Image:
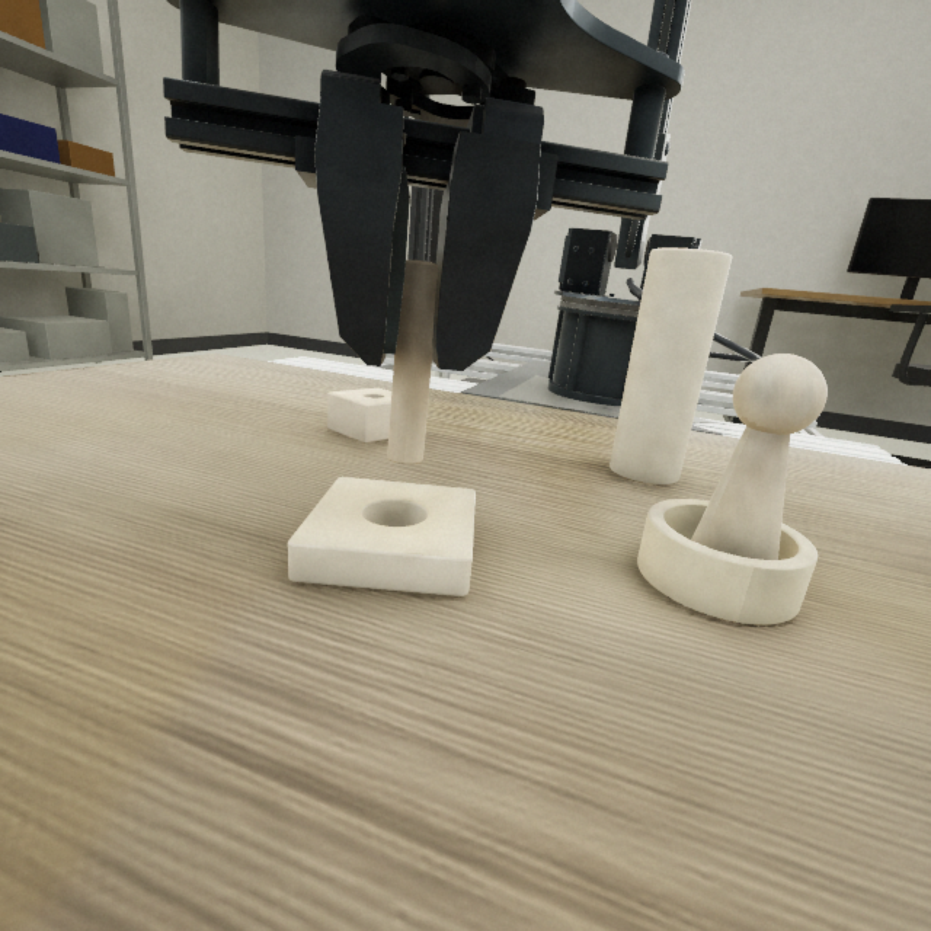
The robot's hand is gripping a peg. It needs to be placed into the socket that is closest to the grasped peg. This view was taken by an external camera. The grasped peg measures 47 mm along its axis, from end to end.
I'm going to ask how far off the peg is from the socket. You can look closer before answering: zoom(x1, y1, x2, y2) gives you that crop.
zoom(240, 300, 520, 580)
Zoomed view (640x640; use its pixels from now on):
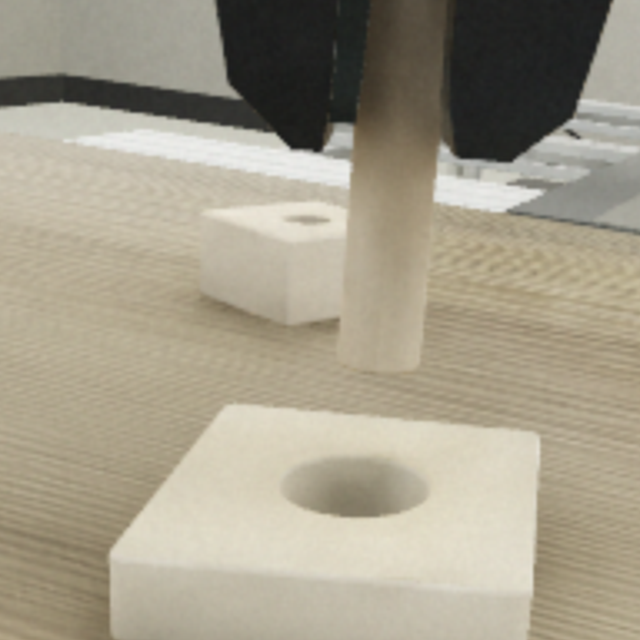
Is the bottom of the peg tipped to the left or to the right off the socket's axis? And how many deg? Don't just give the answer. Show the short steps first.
Bottom at [378, 366]
30 mm back along its center line: [400, 85]
If it were straight, that would be at [394, 86]
The difference has a component of 6.5 px to the right
At about 9.92 px/mm, that's 6.5 / 9.92 = 0.7 mm
Its top leans asin(0.7 / 30) = 1° that way, so its bottom points to the left
Answer: 1 degree left
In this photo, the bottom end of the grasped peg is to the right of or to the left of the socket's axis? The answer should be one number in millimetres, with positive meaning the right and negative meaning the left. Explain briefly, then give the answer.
Bottom at [378, 366], socket at [355, 482]
Gap along the axis ≈ 17.0 mm
Pushed straight in, it lands at [369, 507]
Its miss has a component of 16.1 px to the right
Scale that way ≈ 8.69 px/mm
Offset = 16.1 / 8.69 = 1.9 mm
Answer: +1.9
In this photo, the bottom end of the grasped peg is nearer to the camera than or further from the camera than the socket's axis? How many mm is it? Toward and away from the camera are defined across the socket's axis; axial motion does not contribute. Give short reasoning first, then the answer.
Bottom at [378, 366], socket at [355, 482]
Gap along the axis ≈ 17.0 mm
Pushed straight in, it lands at [369, 507]
Its miss has a component of 24.2 px nearer to the camera
Scale that way ≈ 3.64 px/mm
Offset = 24.2 / 3.64 = 6.6 mm
Answer: 6.6 mm nearer
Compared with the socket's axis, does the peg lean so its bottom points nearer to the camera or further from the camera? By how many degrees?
4 degrees nearer
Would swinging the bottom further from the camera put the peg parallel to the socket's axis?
Yes
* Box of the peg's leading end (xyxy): [336, 355, 419, 377]
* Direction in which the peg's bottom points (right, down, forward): [-0.11, 0.96, 0.26]
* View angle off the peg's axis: 75 degrees
